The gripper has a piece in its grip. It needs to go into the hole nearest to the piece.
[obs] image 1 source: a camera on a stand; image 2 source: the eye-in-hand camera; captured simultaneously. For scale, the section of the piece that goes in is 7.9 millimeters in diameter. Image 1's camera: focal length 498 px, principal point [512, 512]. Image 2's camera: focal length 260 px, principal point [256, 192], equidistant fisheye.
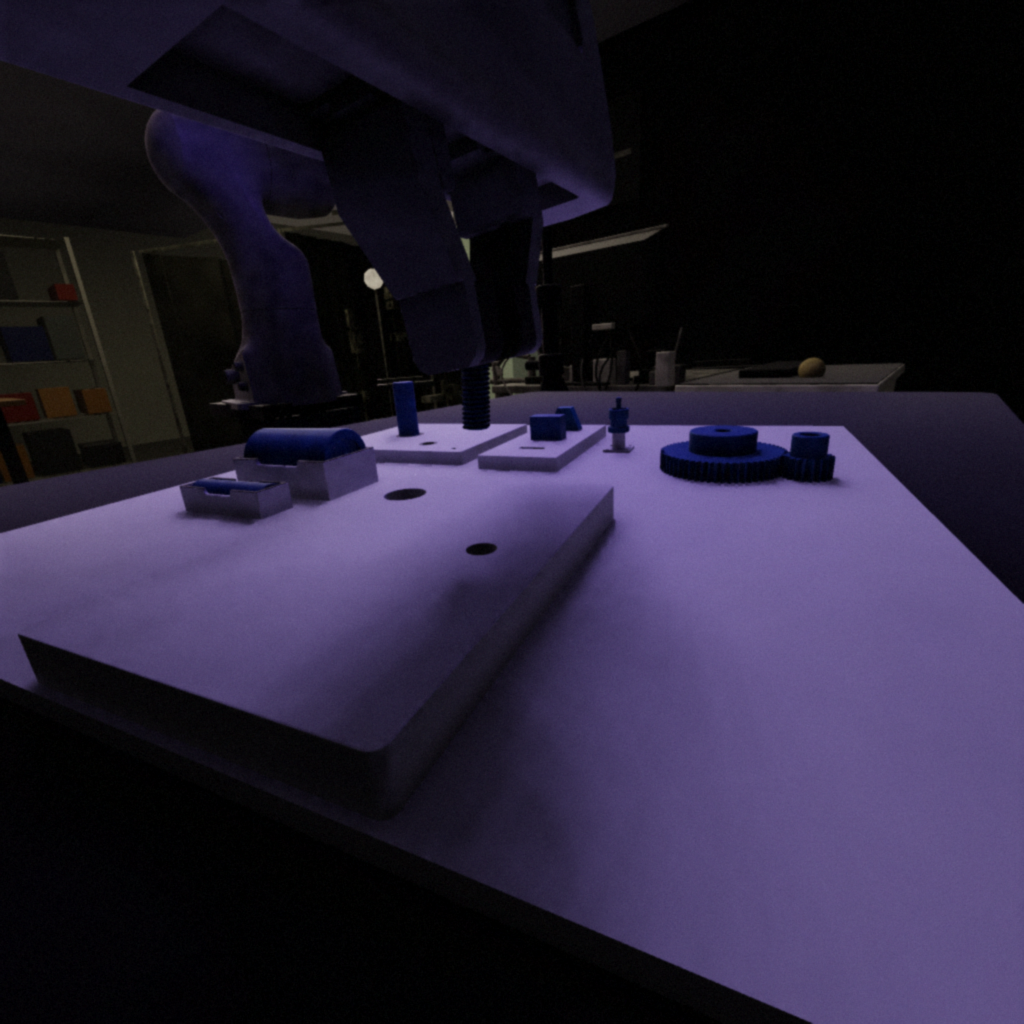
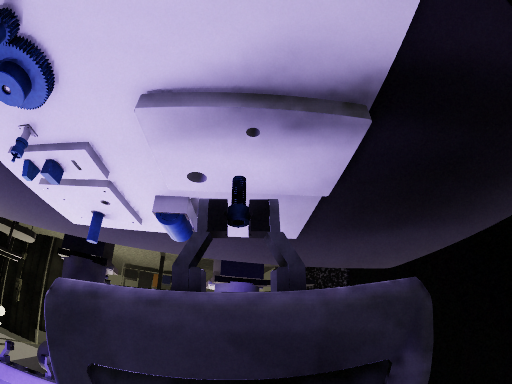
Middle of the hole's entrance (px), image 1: [481, 548]
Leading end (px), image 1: [476, 427]
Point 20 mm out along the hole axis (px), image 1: [475, 482]
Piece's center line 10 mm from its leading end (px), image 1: [475, 391]
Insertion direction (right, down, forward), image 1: [0.06, 0.95, 0.31]
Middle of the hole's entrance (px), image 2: [253, 132]
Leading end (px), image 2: [239, 179]
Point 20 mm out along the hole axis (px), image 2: [252, 157]
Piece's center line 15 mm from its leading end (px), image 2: [238, 201]
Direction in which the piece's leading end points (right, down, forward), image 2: [-0.01, -0.83, 0.55]
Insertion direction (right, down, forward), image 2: [0.02, -0.88, 0.48]
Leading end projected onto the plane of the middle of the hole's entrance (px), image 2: [242, 134]
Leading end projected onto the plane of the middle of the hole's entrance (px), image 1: [485, 539]
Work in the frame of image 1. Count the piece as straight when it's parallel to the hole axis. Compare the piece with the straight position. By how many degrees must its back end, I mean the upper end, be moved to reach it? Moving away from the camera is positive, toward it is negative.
+3.8°
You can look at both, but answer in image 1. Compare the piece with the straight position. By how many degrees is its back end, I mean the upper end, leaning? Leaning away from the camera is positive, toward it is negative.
-3.8°
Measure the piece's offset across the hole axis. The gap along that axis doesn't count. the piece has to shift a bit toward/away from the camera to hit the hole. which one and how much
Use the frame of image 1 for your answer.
toward, 7 mm
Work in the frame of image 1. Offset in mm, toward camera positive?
-7 mm
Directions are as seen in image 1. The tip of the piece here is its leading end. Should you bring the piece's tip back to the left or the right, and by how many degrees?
The right, 3.7°
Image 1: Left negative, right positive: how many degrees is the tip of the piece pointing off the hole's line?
-3.7°
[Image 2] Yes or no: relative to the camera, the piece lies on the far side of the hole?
Yes
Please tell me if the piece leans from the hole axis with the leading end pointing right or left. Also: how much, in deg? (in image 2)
1.5° left
